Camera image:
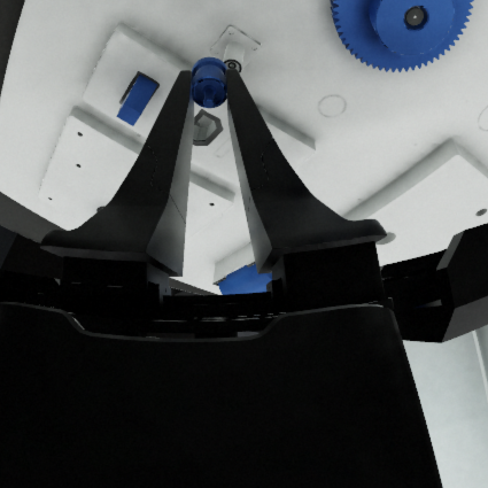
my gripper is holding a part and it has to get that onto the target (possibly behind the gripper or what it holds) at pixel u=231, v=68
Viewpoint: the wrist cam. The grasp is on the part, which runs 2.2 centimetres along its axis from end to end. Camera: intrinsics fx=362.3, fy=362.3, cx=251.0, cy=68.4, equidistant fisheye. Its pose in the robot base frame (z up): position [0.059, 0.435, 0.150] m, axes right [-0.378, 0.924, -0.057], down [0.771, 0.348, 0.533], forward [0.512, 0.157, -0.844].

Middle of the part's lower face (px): (209, 72)
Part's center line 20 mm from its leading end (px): (209, 100)
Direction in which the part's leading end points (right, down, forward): [-0.09, -0.47, 0.88]
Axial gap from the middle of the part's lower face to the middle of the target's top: 6 mm
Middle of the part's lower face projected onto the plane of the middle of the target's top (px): (212, 65)
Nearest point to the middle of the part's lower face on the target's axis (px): (230, 76)
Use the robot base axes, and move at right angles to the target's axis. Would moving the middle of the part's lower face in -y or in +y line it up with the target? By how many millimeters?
+y, 8 mm
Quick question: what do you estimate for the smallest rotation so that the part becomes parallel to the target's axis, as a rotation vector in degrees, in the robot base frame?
[6, 7, 0]
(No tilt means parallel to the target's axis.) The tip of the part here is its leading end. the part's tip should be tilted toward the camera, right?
yes
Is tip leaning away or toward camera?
away
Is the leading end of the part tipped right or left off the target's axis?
Left
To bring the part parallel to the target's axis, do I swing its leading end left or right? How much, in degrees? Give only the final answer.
Right, 7 degrees
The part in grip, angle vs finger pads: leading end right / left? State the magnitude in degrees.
0 degrees
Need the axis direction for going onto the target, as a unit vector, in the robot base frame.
[0.00, 0.00, -1.00]
